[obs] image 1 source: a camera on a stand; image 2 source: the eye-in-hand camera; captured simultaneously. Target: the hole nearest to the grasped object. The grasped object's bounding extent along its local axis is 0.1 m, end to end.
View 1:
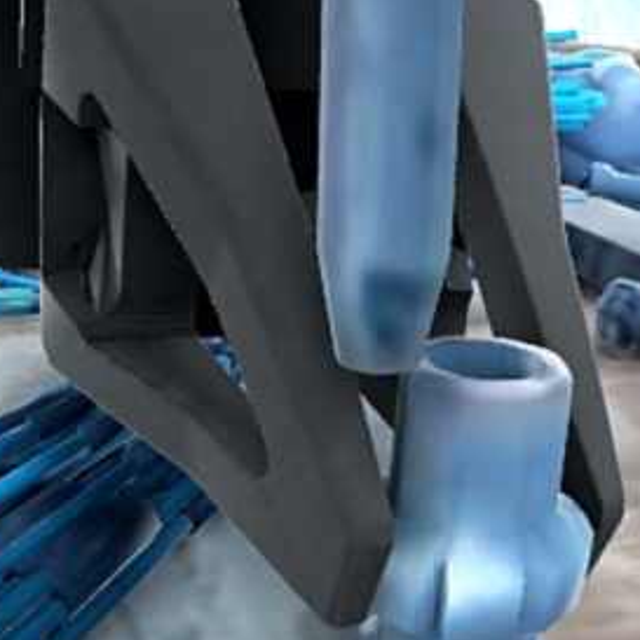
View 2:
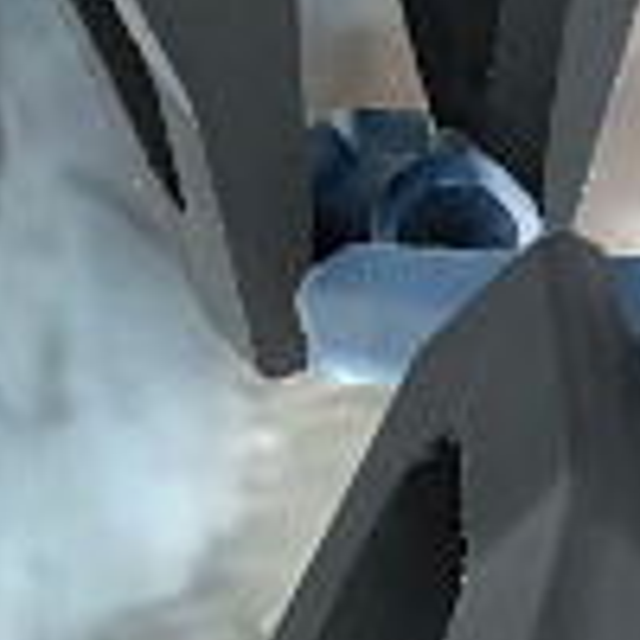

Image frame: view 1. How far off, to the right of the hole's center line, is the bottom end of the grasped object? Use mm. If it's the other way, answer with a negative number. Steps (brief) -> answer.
Leading end at x=378, y=359, hole at x=486, y=360
Gap along the axis ≈ 1.4 mm
Pushed straight in, it lands at x=377, y=375
Its miss has a component of 108.0 px to the left
Scale that way ≈ 11.96 px/mm
Offset = 108.0 / 11.96 = 9.0 mm
=> -9.0

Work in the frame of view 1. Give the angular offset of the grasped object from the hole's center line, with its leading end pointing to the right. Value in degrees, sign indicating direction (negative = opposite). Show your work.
Leading end at x=378, y=359
20 mm back along its center line: x=388, y=108
If it were straight, that would be at x=390, y=108
The difference has a component of 0.9 px to the left
At about 13.1 px/mm, that's 0.9 / 13.1 = 0.1 mm
Its back end leans asin(0.1 / 20) = 0° that way
=> 0

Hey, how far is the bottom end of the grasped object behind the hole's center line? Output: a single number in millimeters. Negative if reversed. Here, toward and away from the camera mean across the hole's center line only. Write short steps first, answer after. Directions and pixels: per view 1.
View 1: leading end at x=378, y=359, hole at x=486, y=360
View 2: leading end at x=339, y=304, hole at x=456, y=248
Let g be the gap along the axis, d the offset away from view 1's camera, and s the offset to the right in view 1
s ≈ -9.0 mm
In view 1 it looks -0.7 mm out along the axis: 0.95 g + 0.3 d + 0.02 s = -0.7
In view 2 it looks 4.3 mm across the axis (down is positive): -0.99 d + 0.17 s = 4.3
Solving: g = 1.3 mm, d = -5.9 mm
=> -5.9
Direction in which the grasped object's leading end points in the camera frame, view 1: [-0.03, 0.98, 0.18]
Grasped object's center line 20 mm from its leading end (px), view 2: x=430, y=315
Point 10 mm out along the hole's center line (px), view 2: x=505, y=248
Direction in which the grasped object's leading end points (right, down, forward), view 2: [-0.33, 0.02, 0.94]
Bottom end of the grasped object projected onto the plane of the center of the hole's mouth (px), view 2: x=333, y=304

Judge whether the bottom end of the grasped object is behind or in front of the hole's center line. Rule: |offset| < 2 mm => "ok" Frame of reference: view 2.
In front

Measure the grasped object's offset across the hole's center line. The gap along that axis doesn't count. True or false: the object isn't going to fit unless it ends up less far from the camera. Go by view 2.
False
